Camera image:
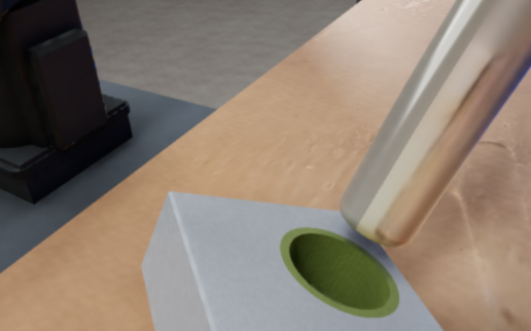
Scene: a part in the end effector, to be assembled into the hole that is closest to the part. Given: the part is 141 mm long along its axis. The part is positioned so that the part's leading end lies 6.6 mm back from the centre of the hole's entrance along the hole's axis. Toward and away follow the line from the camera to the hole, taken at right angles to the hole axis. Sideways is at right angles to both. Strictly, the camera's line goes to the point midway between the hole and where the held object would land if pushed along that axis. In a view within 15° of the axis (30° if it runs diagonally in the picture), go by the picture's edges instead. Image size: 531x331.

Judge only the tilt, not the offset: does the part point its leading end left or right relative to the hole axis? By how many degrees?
1° left

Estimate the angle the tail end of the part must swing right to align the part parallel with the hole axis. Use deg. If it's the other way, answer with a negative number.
-1

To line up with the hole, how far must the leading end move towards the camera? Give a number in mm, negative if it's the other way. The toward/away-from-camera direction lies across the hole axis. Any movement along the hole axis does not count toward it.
14

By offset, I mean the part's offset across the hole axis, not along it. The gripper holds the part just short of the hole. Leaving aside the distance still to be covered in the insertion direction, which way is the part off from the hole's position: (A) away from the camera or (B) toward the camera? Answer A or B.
A

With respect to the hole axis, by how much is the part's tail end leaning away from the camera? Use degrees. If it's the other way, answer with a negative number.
3

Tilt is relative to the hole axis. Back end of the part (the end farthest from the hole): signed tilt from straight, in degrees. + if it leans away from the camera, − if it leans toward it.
3°

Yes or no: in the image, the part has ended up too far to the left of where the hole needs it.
No

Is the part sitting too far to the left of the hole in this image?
No

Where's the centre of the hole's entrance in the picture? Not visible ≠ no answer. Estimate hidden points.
[339, 268]

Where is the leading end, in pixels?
[371, 225]

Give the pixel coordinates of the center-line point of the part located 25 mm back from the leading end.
[428, 136]

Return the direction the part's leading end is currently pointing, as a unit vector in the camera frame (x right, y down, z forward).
[-0.37, 0.82, 0.44]

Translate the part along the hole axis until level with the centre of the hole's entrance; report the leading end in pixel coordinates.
[358, 245]

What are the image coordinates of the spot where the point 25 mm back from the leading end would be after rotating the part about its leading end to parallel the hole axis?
[426, 137]

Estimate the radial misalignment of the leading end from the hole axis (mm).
14
